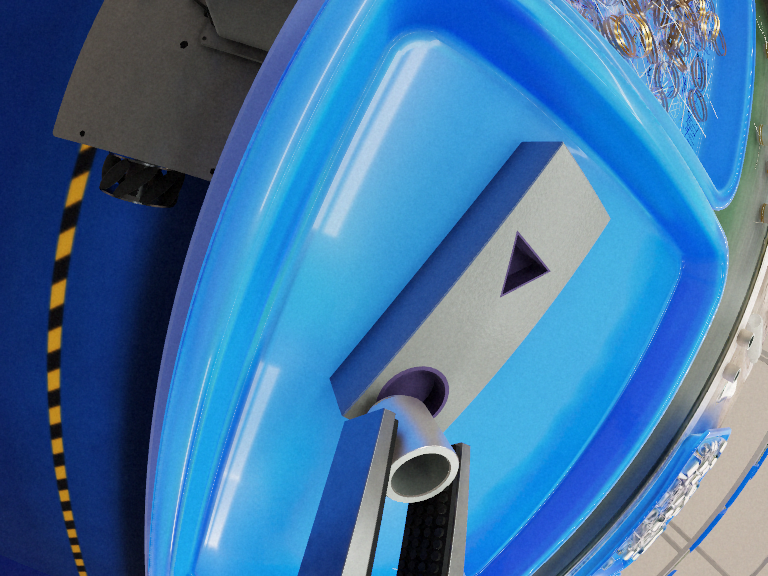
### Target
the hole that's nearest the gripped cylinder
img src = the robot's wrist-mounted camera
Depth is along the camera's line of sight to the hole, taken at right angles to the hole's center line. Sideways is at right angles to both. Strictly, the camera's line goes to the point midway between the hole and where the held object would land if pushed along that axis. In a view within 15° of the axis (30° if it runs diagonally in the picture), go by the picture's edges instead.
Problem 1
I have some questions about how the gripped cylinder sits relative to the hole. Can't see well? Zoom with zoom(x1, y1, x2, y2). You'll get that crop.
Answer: zoom(270, 300, 500, 530)
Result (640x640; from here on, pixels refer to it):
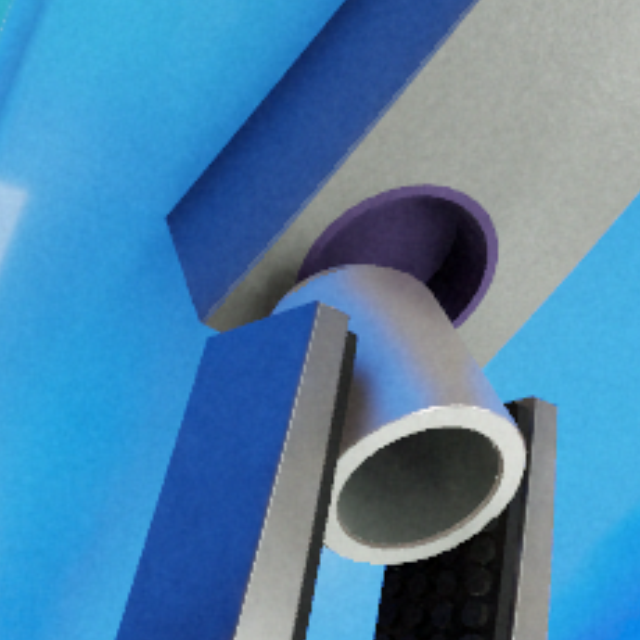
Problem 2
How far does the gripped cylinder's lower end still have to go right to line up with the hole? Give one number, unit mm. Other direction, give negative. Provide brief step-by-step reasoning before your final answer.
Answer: Leading end at (342, 329), hole at (399, 278)
Gap along the axis ≈ 3.8 mm
Pushed straight in, it lands at (333, 312)
Its miss has a component of 74.0 px left
Scale that way ≈ 7.45 px/mm
Offset = 74.0 / 7.45 = 9.9 mm
Answer: 9.9
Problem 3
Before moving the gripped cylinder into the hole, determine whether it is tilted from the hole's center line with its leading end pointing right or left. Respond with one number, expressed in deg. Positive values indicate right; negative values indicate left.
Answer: 1
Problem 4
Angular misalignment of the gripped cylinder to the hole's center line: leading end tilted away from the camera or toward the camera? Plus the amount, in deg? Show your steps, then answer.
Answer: If it were straight, the gripped cylinder would be seen about 43° from end-on
It's seen about 40° from end-on
Its back end leans 43 - 40 = 3° toward the camera, so its leading end points away from the camera
Answer: 3° away
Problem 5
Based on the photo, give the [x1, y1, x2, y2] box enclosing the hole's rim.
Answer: [306, 196, 487, 353]
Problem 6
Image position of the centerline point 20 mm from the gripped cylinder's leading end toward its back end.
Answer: (390, 427)
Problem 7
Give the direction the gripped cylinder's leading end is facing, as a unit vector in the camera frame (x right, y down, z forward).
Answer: [-0.25, -0.29, 0.92]
